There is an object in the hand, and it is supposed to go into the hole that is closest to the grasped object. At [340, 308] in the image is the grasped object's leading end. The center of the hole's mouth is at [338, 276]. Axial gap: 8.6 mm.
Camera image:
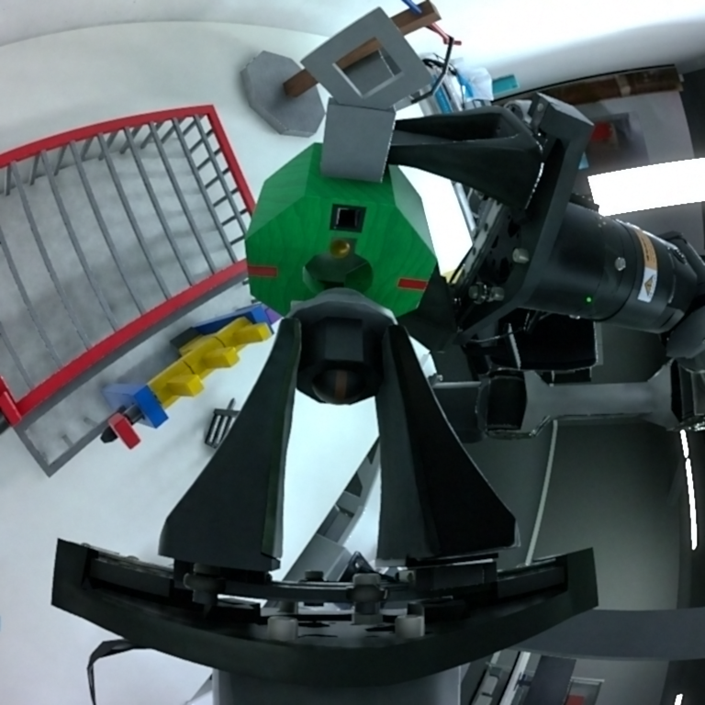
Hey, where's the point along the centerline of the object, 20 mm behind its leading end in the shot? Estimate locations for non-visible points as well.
[339, 353]
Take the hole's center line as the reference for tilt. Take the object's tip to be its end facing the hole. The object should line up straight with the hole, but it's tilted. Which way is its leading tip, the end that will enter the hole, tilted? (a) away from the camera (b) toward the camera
a
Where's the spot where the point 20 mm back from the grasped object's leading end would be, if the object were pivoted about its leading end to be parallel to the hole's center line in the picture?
[339, 356]
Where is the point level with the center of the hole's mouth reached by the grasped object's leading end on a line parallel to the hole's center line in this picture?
[340, 291]
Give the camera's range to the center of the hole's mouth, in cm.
13.0 cm
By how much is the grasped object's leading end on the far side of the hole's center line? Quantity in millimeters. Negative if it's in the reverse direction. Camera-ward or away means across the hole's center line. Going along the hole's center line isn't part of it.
+8
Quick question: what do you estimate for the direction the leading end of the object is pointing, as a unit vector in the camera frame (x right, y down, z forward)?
[-0.01, -0.80, 0.60]
